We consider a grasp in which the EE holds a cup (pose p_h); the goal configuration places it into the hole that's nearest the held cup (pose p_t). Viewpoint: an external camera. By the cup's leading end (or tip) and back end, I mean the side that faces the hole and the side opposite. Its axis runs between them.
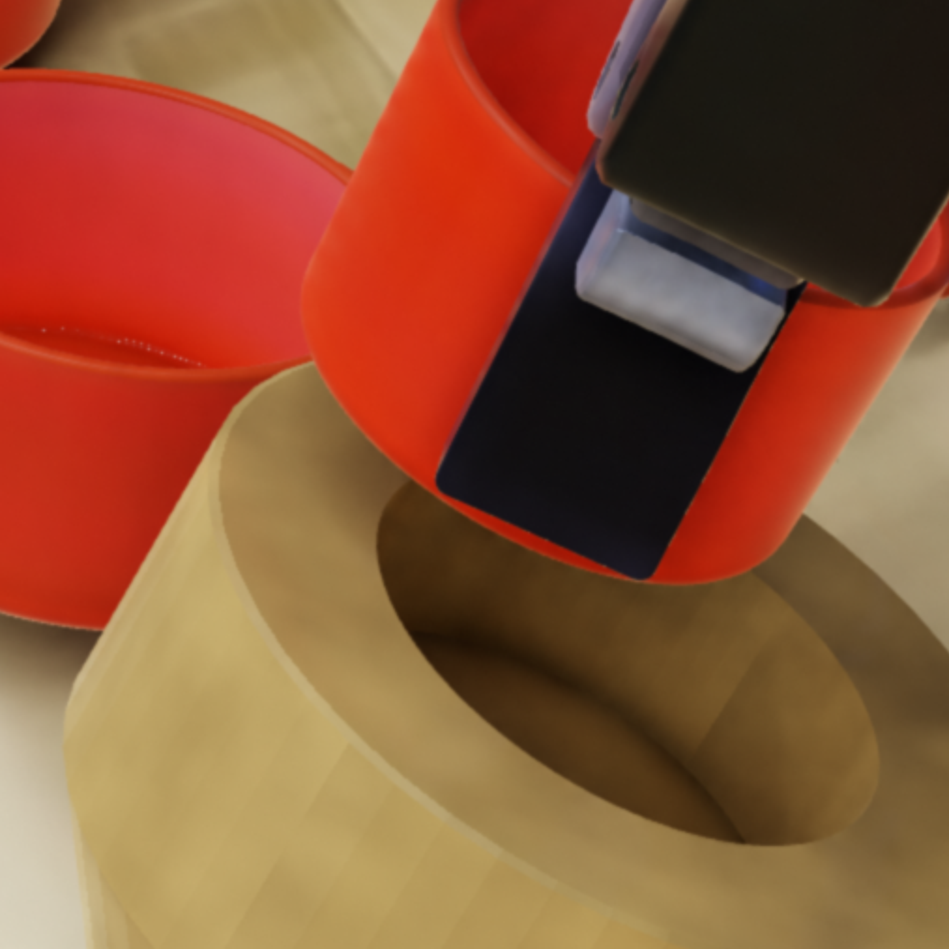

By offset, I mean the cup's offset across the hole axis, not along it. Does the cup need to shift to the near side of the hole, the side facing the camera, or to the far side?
near
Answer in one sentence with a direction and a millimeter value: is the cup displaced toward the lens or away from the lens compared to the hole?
It is displaced 6.6 mm away from the lens.
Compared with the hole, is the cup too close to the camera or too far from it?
Too far
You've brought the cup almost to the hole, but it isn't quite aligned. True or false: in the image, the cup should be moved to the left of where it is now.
False
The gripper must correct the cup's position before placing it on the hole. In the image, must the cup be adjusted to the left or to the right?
To the right
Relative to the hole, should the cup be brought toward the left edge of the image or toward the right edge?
It should be brought toward the right edge.
